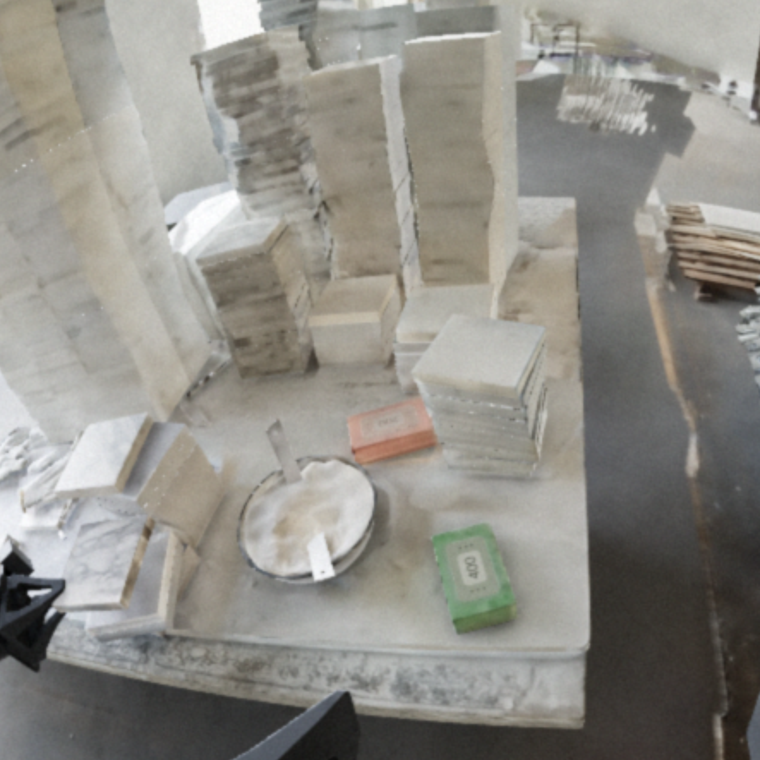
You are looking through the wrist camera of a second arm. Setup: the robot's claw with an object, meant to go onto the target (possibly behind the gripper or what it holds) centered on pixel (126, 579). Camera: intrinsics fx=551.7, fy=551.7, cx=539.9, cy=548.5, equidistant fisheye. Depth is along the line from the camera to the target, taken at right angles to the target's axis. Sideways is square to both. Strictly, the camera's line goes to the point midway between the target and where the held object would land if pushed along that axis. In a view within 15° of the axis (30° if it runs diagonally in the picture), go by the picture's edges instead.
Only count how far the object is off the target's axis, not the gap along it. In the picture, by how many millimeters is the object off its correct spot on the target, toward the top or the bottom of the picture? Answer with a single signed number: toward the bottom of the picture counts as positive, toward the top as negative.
+6.1 mm

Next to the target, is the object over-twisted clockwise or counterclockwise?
clockwise

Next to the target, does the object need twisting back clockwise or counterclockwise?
counterclockwise
